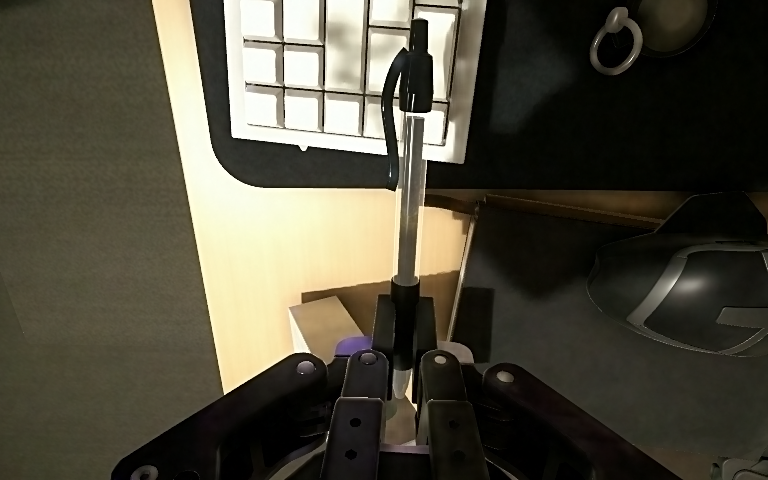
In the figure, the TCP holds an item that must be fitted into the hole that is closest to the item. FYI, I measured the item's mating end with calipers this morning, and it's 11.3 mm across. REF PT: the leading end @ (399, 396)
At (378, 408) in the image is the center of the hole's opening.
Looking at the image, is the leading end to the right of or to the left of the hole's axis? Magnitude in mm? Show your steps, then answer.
Leading end at (399, 396), hole at (378, 408)
Gap along the axis ≈ 8.7 mm
Pushed straight in, it lands at (400, 412)
Its miss has a component of 21.6 px to the right
Scale that way ≈ 2.34 px/mm
Offset = 21.6 / 2.34 = 9.2 mm
Answer: 9.2 mm right
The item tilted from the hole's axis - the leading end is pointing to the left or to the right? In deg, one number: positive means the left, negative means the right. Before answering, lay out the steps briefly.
Leading end at (399, 396)
50 mm back along its center line: (405, 291)
If it were straight, that would be at (396, 291)
The difference has a component of 8.9 px to the right
At about 2.66 px/mm, that's 8.9 / 2.66 = 3.3 mm
Its back end leans asin(3.3 / 50) = 4° that way, so its leading end points to the left
Answer: 4
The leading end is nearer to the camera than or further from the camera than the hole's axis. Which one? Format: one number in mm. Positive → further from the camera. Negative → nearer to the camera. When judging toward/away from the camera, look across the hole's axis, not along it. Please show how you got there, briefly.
Leading end at (399, 396), hole at (378, 408)
Gap along the axis ≈ 8.7 mm
Pushed straight in, it lands at (400, 412)
Its miss has a component of 4.9 px nearer to the camera
Scale that way ≈ 1.7 px/mm
Offset = 4.9 / 1.7 = 2.9 mm
Answer: -2.9
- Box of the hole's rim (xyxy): [359, 395, 397, 422]
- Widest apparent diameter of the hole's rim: 38 px
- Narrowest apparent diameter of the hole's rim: 27 px
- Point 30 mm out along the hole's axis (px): (375, 350)
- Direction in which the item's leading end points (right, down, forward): [-0.03, 0.92, 0.39]
